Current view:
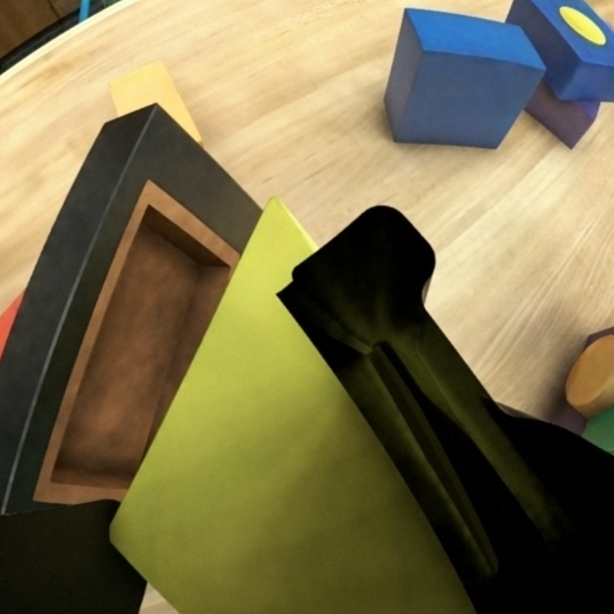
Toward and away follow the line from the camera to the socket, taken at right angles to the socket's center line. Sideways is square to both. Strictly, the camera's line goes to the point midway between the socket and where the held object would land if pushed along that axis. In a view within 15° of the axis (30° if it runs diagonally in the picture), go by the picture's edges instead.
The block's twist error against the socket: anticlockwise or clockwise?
The twist error is clockwise.
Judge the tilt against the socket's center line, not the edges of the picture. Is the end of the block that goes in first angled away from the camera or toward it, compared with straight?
away
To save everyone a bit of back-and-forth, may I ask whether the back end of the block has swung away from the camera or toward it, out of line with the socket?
Toward
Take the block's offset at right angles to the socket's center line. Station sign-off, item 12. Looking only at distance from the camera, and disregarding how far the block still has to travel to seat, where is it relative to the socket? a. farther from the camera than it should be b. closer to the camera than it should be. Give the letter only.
b
